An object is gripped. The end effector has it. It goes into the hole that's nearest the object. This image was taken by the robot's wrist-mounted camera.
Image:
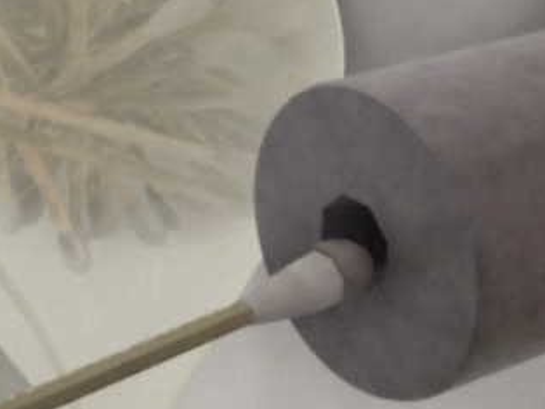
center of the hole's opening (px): [353, 243]
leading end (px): [364, 260]
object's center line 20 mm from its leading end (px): [175, 342]
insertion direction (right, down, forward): [0.89, -0.20, 0.42]
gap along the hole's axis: 0.9 mm
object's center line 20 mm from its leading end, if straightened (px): [164, 323]
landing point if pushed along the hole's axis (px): [372, 258]
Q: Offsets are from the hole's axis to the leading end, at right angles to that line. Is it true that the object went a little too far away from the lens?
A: No
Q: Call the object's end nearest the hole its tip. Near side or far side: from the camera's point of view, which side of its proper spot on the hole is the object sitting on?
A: Near side
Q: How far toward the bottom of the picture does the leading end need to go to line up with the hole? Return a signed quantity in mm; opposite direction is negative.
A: -1.7
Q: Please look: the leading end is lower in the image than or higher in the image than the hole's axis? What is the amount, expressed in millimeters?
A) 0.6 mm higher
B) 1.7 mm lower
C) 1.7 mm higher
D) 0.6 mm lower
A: B
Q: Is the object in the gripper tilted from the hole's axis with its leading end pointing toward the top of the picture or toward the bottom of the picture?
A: up
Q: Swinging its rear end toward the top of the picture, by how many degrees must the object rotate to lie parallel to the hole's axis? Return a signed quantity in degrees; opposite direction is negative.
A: +4
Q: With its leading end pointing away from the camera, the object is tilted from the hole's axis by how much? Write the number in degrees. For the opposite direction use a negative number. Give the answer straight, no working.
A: +1
